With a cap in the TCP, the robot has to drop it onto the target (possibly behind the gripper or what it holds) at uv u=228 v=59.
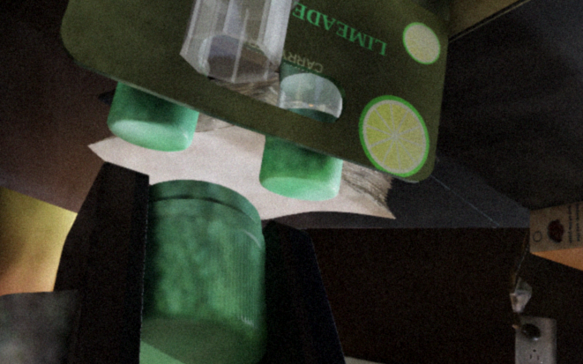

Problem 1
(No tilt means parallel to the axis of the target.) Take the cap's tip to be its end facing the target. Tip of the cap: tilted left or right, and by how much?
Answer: Left by 7°

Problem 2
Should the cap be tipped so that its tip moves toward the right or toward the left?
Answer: Its tip should move toward the right.

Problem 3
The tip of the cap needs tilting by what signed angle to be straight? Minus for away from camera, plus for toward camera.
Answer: +24°

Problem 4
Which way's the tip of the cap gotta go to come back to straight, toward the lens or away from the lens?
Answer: Toward

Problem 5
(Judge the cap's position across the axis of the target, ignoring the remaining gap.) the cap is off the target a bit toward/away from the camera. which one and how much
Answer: toward, 2.0 mm

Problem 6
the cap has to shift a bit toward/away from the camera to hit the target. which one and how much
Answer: away, 2.0 mm

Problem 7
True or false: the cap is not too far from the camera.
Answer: True
